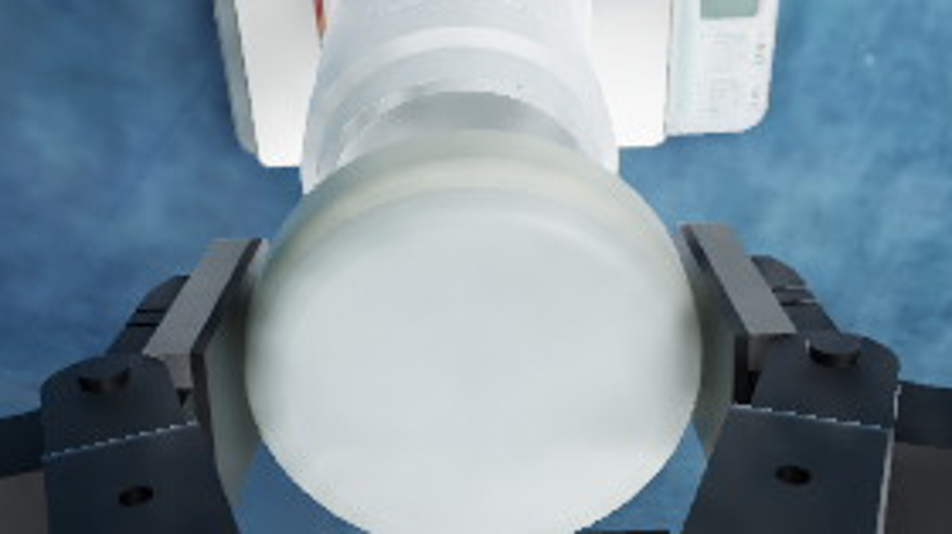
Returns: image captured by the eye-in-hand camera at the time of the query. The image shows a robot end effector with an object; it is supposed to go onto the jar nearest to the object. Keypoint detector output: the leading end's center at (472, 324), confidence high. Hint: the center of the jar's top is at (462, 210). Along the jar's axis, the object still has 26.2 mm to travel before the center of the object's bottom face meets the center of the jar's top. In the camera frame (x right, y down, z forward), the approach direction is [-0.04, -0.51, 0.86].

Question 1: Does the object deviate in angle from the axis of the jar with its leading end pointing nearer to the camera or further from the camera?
Further
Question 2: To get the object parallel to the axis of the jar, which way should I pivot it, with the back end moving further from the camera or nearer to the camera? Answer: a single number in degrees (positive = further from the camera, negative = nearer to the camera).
6
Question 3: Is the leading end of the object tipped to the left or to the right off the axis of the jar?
Right
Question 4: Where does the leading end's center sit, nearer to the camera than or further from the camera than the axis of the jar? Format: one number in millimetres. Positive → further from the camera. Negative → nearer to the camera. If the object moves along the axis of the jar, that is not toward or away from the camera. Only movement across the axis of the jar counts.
-0.3
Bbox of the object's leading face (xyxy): [255, 127, 686, 493]
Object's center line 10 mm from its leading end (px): (472, 372)
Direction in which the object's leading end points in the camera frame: [-0.01, -0.42, 0.91]
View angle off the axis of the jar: 34°
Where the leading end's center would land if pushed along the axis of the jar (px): (464, 209)
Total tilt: 7°
